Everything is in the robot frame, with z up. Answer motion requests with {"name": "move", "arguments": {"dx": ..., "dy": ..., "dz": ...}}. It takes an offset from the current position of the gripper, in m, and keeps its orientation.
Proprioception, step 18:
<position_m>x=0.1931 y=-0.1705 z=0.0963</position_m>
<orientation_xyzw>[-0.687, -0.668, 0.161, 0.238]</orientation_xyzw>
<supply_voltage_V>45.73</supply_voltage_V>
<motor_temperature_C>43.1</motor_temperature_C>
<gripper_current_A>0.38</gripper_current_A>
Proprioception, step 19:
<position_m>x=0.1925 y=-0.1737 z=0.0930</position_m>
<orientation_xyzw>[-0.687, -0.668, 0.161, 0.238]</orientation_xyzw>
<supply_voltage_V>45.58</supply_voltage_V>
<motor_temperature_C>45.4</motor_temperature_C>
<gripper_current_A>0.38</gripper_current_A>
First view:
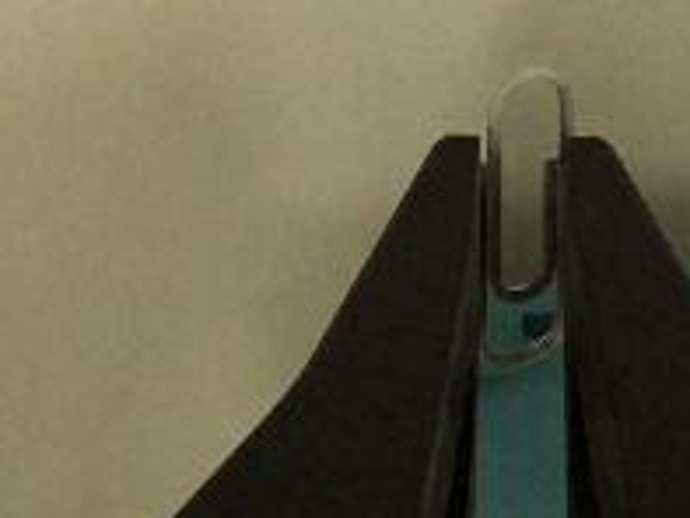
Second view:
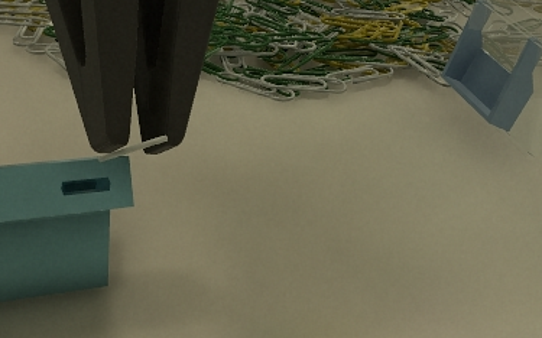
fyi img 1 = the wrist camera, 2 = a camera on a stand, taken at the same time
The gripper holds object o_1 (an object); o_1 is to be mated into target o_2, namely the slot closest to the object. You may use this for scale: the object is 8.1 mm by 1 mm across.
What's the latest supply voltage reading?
45.58 V
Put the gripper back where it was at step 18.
{"name": "move", "arguments": {"dx": 0.0006, "dy": 0.0032, "dz": 0.0033}}
